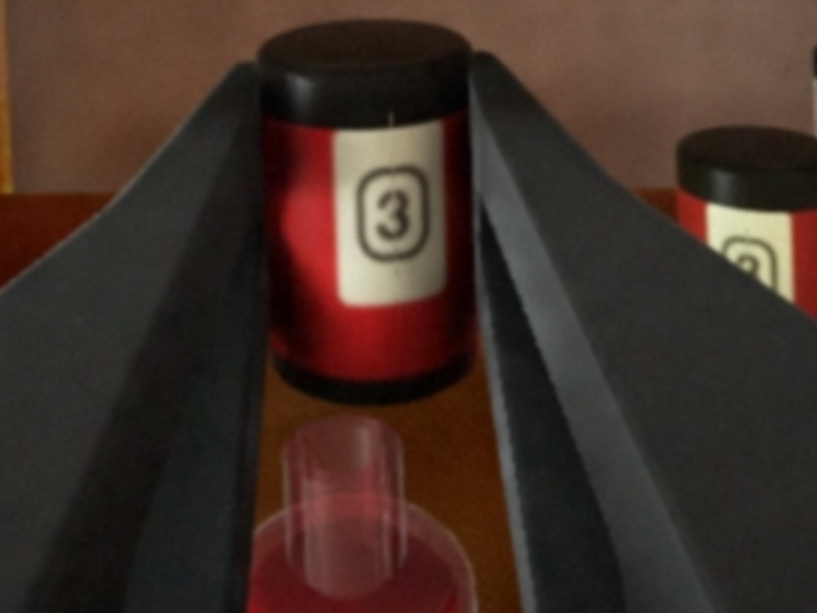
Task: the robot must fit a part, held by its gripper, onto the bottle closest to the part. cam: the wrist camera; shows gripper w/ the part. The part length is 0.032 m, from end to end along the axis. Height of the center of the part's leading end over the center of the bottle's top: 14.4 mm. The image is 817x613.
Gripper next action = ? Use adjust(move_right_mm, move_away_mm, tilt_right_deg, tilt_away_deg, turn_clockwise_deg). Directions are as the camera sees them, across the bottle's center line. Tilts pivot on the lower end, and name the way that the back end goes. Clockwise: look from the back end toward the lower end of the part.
adjust(-3.9, 6.8, 0, 3, 0)
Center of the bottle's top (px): (342, 447)
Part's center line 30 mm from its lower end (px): (364, 59)
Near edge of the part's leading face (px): (378, 406)
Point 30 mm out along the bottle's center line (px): (330, 175)
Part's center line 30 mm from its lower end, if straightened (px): (362, 55)
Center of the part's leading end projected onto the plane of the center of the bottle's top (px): (380, 483)
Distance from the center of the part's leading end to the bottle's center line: 7.9 mm
